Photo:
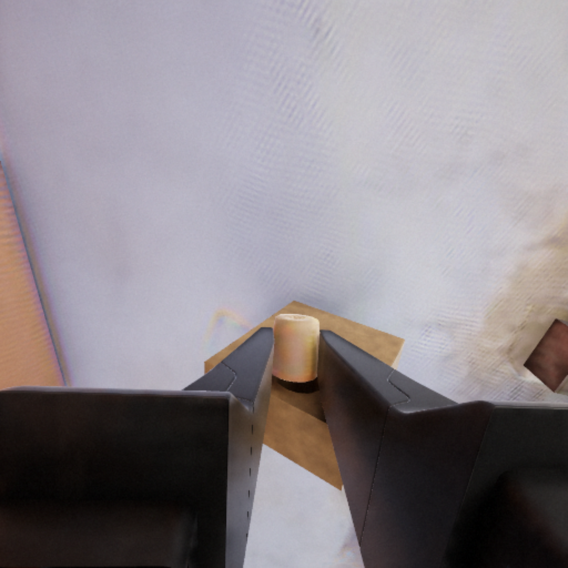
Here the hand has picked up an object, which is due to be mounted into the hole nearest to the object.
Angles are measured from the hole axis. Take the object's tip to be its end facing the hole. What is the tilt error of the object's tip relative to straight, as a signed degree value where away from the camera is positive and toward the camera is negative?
-14°
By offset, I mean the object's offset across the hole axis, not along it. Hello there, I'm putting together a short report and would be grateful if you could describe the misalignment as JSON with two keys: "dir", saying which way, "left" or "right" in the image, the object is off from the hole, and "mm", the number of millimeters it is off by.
{"dir": "left", "mm": 2}
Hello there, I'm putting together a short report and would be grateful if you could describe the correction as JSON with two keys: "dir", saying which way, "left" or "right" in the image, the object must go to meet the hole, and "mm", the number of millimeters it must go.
{"dir": "right", "mm": 2}
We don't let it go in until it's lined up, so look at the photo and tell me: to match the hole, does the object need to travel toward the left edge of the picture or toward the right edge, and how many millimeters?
Toward the right edge, 2 mm
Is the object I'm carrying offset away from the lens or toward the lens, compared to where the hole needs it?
It's offset toward the lens.
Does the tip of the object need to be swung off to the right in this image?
No.
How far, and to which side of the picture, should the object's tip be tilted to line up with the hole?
3° to the left
